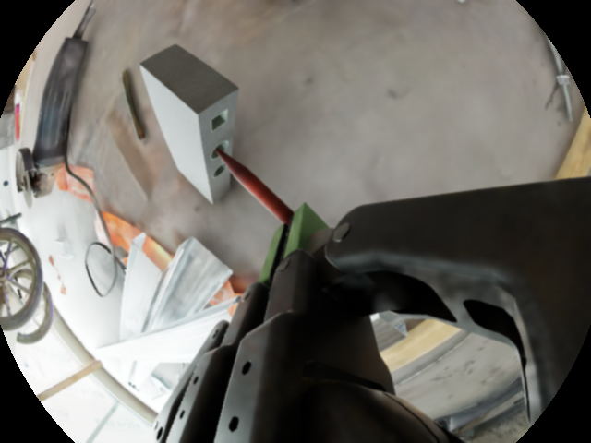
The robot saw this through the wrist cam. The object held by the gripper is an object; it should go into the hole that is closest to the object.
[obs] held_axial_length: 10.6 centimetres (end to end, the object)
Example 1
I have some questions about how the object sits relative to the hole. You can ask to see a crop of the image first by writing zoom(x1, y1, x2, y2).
zoom(140, 100, 240, 200)
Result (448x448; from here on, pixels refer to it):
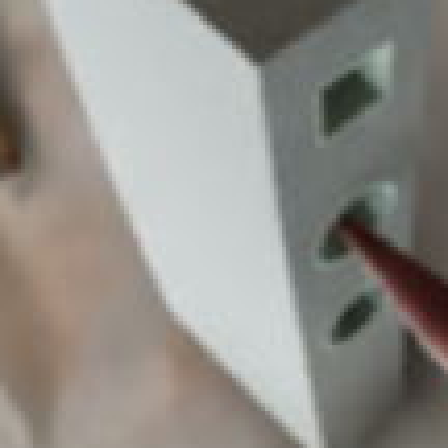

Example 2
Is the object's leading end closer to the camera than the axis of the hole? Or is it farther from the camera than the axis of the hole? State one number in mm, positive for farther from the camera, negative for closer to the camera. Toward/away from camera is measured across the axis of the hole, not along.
-5.2

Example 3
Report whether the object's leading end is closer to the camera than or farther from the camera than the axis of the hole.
closer
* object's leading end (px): [338, 217]
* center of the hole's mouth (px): [355, 224]
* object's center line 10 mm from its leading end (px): [403, 278]
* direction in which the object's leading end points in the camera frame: [-0.72, -0.69, -0.10]
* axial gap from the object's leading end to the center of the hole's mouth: 0.1 mm
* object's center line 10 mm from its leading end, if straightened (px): [403, 276]
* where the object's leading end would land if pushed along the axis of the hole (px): [338, 216]
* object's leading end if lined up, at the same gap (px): [356, 225]
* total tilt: 1°
